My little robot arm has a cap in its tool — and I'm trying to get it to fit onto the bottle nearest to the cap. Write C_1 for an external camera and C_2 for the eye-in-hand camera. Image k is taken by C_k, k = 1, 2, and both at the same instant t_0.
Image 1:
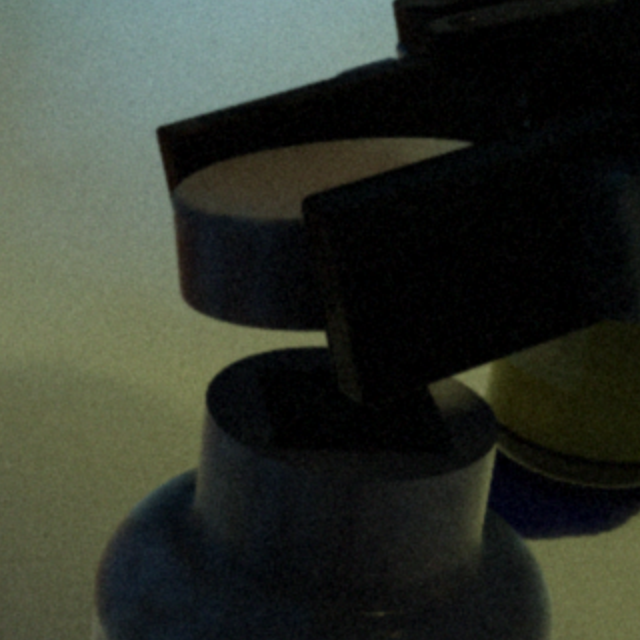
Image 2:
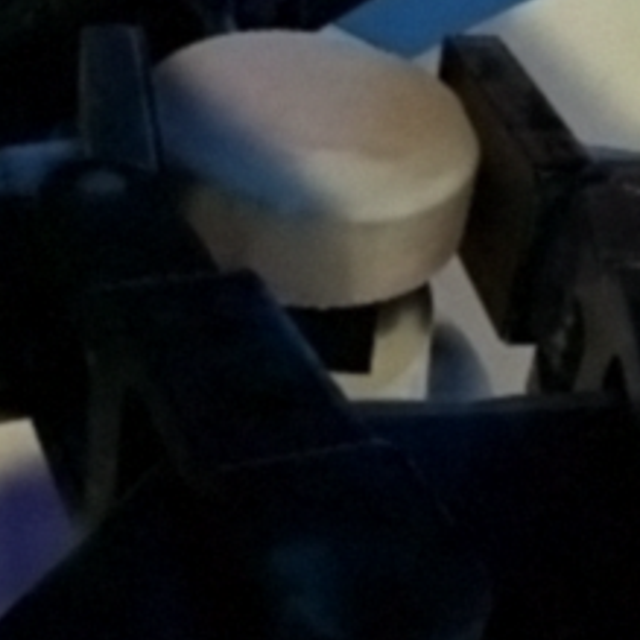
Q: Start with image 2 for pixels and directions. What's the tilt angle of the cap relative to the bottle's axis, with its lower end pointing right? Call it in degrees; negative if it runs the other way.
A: -9
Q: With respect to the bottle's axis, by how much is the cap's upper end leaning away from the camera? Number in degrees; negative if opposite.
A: 9
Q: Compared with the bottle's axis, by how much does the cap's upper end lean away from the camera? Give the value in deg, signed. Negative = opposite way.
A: 9
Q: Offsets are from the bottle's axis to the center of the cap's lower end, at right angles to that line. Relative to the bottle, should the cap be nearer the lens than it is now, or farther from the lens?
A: Nearer
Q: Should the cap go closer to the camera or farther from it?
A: Closer
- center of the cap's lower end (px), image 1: (356, 278)
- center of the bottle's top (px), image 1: (353, 409)
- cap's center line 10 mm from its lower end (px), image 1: (349, 193)
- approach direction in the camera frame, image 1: [-0.15, 0.91, 0.39]
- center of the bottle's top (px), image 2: (294, 303)
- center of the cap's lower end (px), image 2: (296, 200)
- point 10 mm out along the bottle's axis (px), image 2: (293, 248)
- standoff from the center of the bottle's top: 16.5 mm
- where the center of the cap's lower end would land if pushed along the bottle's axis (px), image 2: (297, 293)
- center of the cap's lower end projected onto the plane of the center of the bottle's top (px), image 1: (339, 407)
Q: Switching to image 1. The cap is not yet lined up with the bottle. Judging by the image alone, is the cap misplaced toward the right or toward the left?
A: Toward the left
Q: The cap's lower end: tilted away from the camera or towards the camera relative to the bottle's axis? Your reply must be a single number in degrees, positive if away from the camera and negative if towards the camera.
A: -5
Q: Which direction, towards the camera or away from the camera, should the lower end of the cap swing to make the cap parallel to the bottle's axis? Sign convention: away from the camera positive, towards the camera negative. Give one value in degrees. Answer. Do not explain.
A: 5
